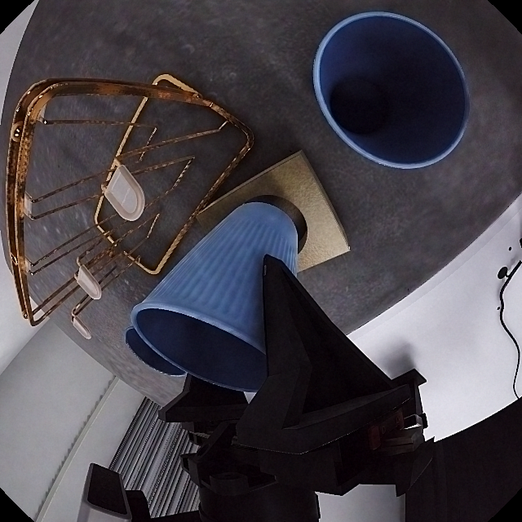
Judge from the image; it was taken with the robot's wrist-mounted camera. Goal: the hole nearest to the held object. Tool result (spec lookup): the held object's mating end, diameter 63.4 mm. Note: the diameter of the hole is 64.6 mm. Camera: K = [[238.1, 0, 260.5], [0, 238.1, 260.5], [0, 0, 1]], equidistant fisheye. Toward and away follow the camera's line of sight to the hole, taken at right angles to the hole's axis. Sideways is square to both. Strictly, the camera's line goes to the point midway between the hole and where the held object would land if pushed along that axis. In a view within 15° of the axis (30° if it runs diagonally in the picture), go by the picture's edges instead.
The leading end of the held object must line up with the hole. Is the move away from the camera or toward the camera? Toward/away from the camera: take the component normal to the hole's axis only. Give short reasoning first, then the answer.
Leading end at (261, 233), hole at (269, 231)
Gap along the axis ≈ 17.9 mm
Pushed straight in, it lands at (265, 225)
Its miss has a component of 4.6 px toward the camera
Scale that way ≈ 1.07 px/mm
Offset = 4.6 / 1.07 = 4.3 mm
Answer: Away

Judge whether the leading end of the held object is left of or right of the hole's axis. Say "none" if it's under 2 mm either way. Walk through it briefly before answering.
Leading end at (261, 233), hole at (269, 231)
Gap along the axis ≈ 17.9 mm
Pushed straight in, it lands at (265, 225)
Its miss has a component of 5.7 px left
Scale that way ≈ 1.18 px/mm
Offset = 5.7 / 1.18 = 4.8 mm
Answer: Left

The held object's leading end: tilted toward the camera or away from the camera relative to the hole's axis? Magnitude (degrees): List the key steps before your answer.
If it were straight, the held object would be seen about 27° from end-on
It's seen about 39° from end-on
Its back end leans 39 - 27 = 12° away from the camera, so its leading end points toward the camera
Answer: Toward, 12 deg

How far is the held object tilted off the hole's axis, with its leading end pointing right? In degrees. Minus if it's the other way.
0

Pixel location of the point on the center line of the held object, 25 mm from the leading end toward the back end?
(252, 254)

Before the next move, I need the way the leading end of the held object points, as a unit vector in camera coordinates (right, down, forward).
[0.27, -0.65, 0.71]
